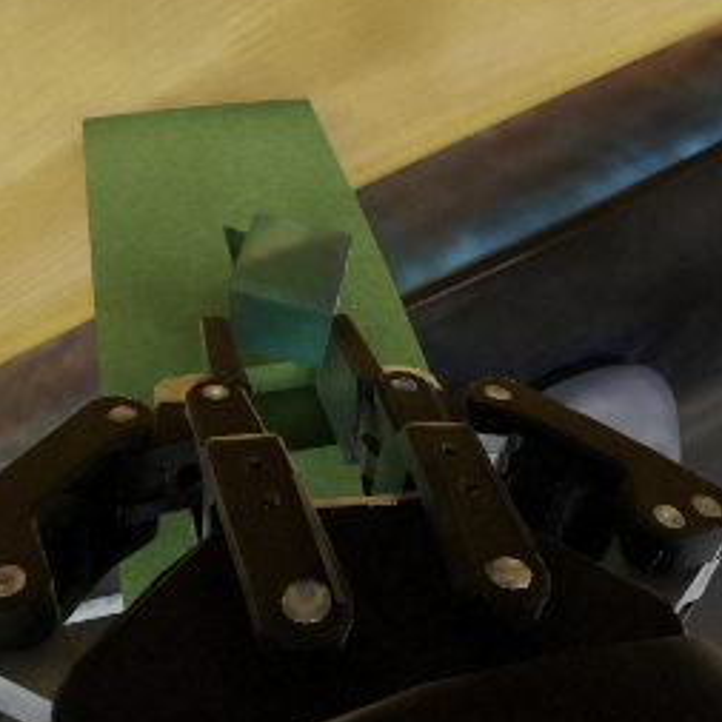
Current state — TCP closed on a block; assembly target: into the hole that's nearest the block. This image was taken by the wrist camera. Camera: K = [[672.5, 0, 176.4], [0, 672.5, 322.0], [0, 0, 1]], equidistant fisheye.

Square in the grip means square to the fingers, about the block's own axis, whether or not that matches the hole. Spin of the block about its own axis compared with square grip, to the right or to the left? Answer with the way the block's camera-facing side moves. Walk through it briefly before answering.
Across its leading end, its midline runs from [240, 308] to [331, 331]
Square in the fingers, that would run from [238, 322] to [331, 316]
So it's rolled about 22° to the left
Answer: left
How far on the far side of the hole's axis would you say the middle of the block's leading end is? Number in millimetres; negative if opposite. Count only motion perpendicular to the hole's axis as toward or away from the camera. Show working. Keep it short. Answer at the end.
Leading end at [285, 319], hole at [293, 405]
Gap along the axis ≈ 16.4 mm
Pushed straight in, it lands at [279, 354]
Its miss has a component of 47.1 px further from the camera
Scale that way ≈ 3.02 px/mm
Offset = 47.1 / 3.02 = 15.6 mm
Answer: 15.6
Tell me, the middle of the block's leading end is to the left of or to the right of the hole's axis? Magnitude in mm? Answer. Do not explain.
6.6 mm left
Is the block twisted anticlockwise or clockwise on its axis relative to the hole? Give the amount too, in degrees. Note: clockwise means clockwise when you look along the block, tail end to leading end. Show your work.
Across its leading end, its midline runs from [240, 308] to [331, 331]
Matched to the hole, that would run from [239, 326] to [330, 312]
So it's rolled about 28° clockwise
Answer: 28° clockwise
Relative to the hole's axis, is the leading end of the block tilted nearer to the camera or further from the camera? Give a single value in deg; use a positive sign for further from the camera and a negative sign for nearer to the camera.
3
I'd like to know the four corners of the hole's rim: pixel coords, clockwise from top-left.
[234, 369], [328, 356], [354, 441], [253, 458]
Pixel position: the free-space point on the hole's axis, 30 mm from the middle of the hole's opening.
[307, 341]
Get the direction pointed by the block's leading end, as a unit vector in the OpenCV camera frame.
[0.06, 0.56, 0.83]
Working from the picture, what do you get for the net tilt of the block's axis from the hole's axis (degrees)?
3
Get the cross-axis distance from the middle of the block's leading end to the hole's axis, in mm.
16.9
